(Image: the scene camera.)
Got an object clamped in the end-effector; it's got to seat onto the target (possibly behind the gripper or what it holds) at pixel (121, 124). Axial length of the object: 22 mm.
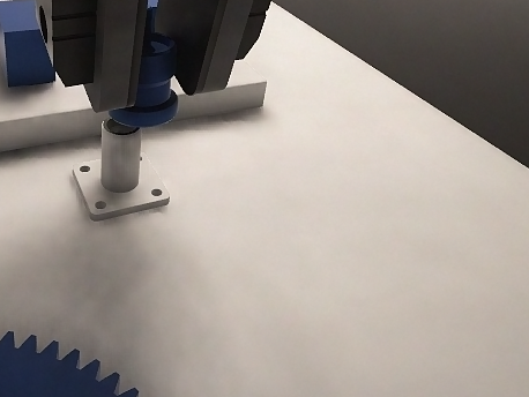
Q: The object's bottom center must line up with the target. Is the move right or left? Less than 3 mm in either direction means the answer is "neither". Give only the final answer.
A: left
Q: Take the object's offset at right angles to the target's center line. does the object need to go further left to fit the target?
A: yes
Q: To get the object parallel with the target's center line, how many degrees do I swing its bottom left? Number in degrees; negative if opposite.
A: 3
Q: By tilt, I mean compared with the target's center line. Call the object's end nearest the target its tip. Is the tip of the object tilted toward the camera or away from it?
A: toward
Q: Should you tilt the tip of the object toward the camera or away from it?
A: away
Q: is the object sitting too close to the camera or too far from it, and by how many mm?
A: too far from the camera, 1.4 mm
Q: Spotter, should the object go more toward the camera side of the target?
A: Yes
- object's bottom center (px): (142, 111)
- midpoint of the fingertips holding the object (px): (148, 42)
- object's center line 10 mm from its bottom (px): (142, 66)
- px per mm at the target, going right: 4.9
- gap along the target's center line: 2.6 mm
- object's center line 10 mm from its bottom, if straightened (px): (145, 68)
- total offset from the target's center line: 4.5 mm
